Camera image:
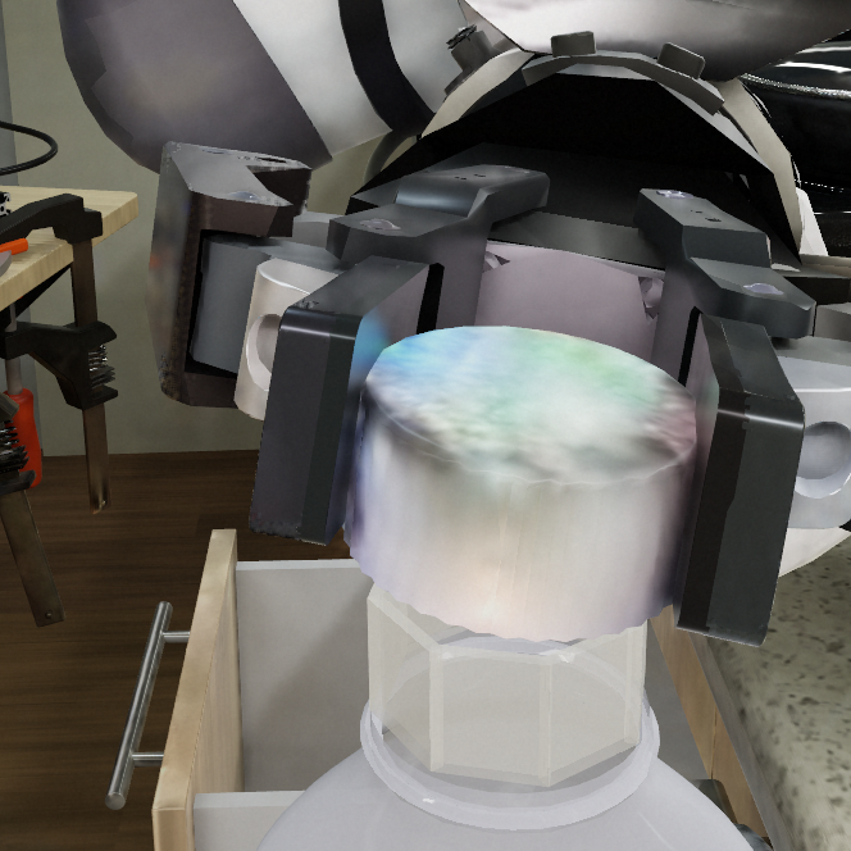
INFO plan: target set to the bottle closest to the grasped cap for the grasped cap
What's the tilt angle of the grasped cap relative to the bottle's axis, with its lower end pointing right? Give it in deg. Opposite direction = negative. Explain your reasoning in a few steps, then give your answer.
Lower end at [513, 539]
10 mm back along its center line: [526, 447]
If it were straight, that would be at [514, 445]
The difference has a component of 12.1 px right
At about 10.48 px/mm, that's 12.1 / 10.48 = 1.2 mm
Its rear end leans asin(1.2 / 10) = 7° that way, so its lower end points left
Final answer: -7

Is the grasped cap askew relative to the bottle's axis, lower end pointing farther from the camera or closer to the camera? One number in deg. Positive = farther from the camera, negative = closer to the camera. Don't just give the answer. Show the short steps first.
If it were straight, the grasped cap would be seen about 61° from end-on
It's seen about 60° from end-on
Its rear end leans 61 - 60 = 1° closer to the camera, so its lower end points farther from the camera
Final answer: +1

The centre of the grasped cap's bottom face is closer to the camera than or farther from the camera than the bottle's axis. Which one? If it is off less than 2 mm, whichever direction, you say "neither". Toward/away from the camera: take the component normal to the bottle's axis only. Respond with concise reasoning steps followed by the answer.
Lower end at [513, 539], bottle at [510, 582]
Gap along the axis ≈ 4.5 mm
Pushed straight on, it lands at [513, 580]
Its miss has a component of 2.1 px farther from the camera
Scale that way ≈ 5.37 px/mm
Offset = 2.1 / 5.37 = 0.4 mm
Final answer: neither

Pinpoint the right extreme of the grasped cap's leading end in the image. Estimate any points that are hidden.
[686, 561]

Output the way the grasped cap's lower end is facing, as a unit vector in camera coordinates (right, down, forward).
[-0.10, 0.95, 0.30]

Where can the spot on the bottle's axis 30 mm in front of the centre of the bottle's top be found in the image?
[512, 293]

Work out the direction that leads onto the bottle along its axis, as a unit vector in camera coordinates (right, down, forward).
[0.01, 0.96, 0.27]

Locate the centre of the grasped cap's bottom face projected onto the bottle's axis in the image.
[510, 541]
